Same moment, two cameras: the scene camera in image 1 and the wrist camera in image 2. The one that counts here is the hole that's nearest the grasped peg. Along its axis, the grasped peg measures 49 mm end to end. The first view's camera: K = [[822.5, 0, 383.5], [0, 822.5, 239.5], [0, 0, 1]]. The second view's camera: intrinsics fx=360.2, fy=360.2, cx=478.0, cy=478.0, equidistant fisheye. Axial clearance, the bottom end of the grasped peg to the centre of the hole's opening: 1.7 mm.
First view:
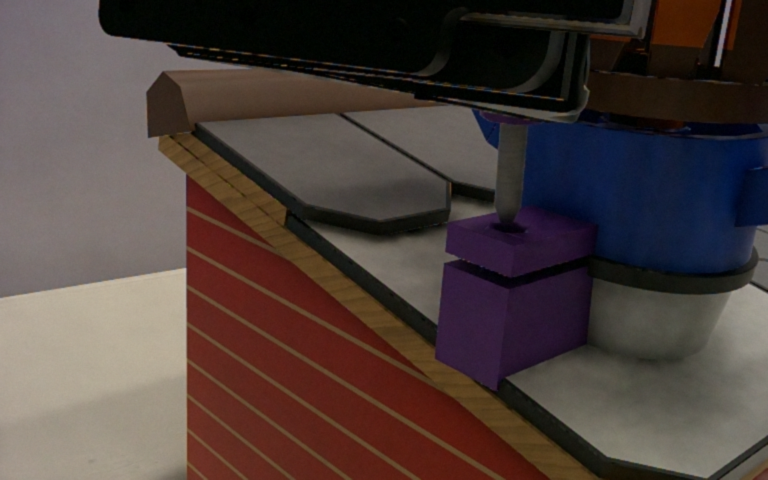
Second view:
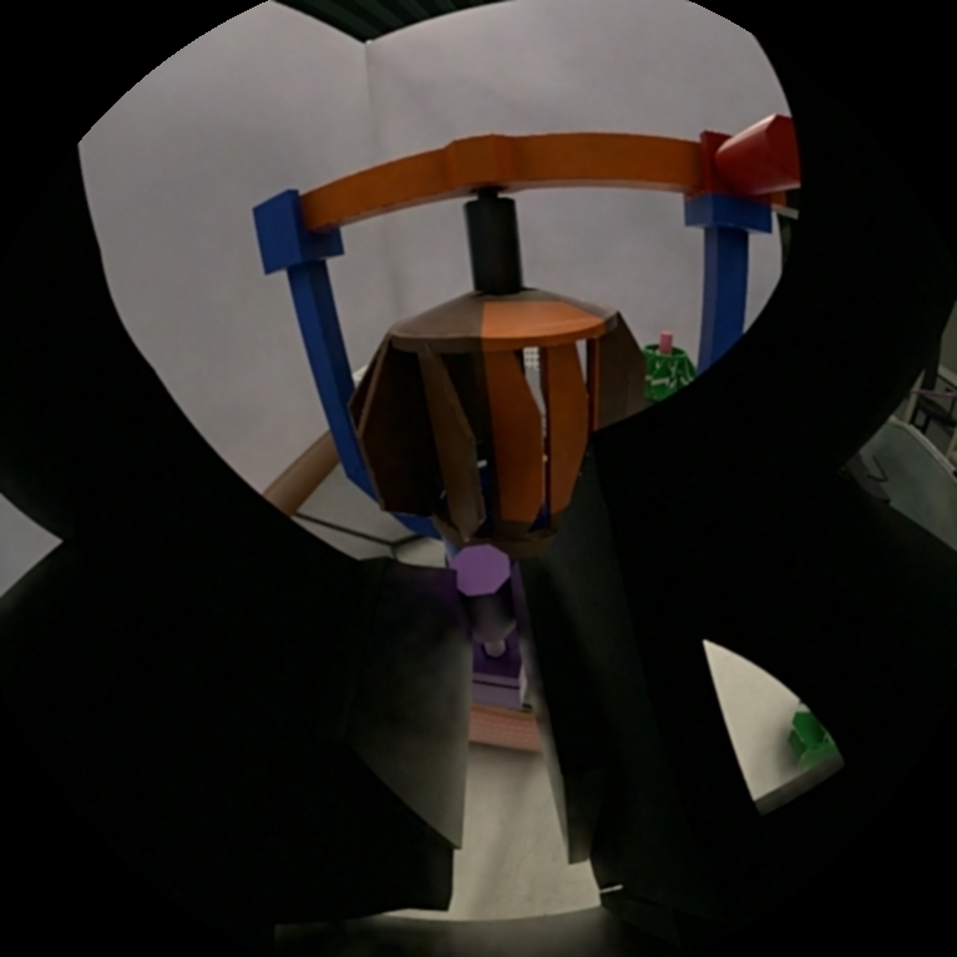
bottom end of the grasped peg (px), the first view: (506, 222)
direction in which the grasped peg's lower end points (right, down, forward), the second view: [0.12, 0.77, 0.63]
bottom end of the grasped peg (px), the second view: (496, 652)
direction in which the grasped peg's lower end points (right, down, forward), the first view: [-0.02, 0.93, 0.36]
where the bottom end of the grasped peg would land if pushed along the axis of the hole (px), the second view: (496, 655)
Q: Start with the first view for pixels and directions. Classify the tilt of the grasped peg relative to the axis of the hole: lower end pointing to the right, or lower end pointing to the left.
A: right
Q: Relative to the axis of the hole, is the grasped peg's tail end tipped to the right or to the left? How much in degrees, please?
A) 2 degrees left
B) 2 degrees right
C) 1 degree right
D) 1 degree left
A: A
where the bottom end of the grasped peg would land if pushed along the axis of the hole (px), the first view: (505, 229)
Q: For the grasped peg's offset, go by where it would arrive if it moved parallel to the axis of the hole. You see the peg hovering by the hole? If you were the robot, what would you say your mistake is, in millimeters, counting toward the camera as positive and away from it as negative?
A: +2 mm
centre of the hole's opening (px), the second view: (495, 649)
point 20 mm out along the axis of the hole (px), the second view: (490, 618)
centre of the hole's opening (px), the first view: (508, 226)
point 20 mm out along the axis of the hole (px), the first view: (518, 140)
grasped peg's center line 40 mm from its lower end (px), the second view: (483, 590)
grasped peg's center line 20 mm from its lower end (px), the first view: (513, 135)
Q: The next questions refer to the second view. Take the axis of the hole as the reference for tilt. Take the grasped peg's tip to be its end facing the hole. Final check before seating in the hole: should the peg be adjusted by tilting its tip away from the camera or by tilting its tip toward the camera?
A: It should be adjusted by tilting its tip 4° toward the camera.
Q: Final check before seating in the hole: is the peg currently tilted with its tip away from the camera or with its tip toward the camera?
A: It is tilted with its tip 4° away from the camera.
